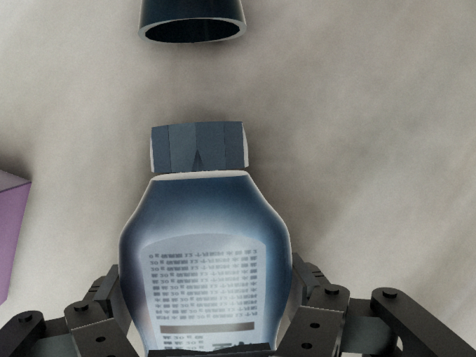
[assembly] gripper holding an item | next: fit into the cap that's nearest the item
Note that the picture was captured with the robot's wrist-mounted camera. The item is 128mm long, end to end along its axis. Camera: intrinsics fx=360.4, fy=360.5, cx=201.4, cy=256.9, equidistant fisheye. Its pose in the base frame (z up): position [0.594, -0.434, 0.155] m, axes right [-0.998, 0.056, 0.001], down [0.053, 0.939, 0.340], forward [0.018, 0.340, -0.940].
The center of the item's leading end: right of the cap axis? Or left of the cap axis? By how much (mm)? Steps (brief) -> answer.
Leading end at (197, 124), cap at (192, 32)
Gap along the axis ≈ 35.8 mm
Pushed straight in, it lands at (191, 29)
Its miss has a component of 0.7 px left
Scale that way ≈ 2.78 px/mm
Offset = 0.7 / 2.78 = 0.3 mm
So: left, 0.3 mm
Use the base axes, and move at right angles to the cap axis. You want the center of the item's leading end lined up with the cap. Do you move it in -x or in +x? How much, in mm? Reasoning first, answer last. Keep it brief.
Move right ≈ 0.3 mm, along [-1.00, 0.00, -0.01]
Move away from the camera ≈ 3.6 mm, along [0.01, -0.01, -1.00]
x: 0.3 × -1.0 + 3.6 × 0.01 = -0.3 mm
So: -x, 0.3 mm
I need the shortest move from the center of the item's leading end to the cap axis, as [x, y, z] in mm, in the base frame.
[-0.2, 0.0, -3.6]
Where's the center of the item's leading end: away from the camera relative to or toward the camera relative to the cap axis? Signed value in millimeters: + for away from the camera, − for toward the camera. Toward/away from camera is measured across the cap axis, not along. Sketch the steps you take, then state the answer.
Leading end at (197, 124), cap at (192, 32)
Gap along the axis ≈ 35.8 mm
Pushed straight in, it lands at (191, 29)
Its miss has a component of 2.5 px toward the camera
Scale that way ≈ 0.69 px/mm
Offset = 2.5 / 0.69 = 3.6 mm
So: -3.6
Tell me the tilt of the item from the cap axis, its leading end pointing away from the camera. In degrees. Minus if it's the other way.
3
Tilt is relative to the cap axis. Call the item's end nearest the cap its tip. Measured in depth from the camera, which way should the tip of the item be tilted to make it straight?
Toward the camera
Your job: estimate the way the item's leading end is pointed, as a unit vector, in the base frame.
[0.00, -1.00, -0.04]
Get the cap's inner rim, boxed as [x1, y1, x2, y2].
[145, 18, 239, 42]
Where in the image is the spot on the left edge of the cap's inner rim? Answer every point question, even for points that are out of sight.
(145, 36)
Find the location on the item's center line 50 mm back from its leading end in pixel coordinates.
(204, 257)
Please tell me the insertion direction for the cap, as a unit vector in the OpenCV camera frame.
[-0.06, -0.93, -0.35]
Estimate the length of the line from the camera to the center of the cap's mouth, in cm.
14.1 cm
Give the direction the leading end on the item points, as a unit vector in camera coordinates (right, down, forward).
[-0.06, -0.95, -0.30]
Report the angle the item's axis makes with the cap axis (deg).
3°
